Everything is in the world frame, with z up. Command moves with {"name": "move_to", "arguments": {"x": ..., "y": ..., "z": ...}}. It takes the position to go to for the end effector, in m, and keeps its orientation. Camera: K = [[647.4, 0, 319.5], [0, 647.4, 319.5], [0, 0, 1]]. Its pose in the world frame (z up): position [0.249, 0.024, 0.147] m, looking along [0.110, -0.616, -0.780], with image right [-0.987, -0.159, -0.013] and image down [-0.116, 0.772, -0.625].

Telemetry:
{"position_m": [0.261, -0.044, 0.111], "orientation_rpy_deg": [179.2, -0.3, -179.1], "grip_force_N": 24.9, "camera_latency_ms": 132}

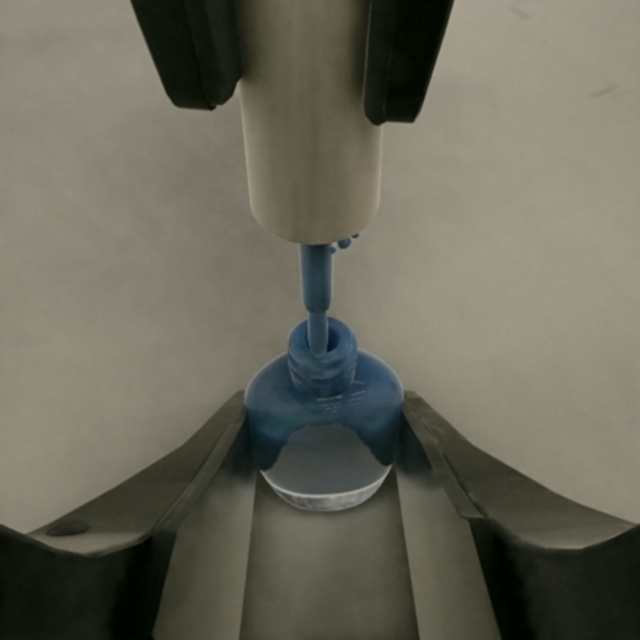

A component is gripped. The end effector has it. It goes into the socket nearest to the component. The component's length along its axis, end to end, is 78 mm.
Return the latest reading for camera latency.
132 ms
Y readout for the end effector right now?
-0.044 m
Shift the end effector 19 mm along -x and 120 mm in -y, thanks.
{"name": "move_to", "arguments": {"x": 0.242, "y": -0.164, "z": 0.111}}
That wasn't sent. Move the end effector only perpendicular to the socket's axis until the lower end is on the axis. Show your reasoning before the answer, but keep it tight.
Now at [0.261, -0.044, 0.111]
Move by [0.000, -0.005, 0.000]
x: 0.261 + 0.000 = 0.261
y: -0.044 - 0.005 = -0.049
z: 0.111 + 0.000 = 0.111
=> {"name": "move_to", "arguments": {"x": 0.261, "y": -0.049, "z": 0.111}}
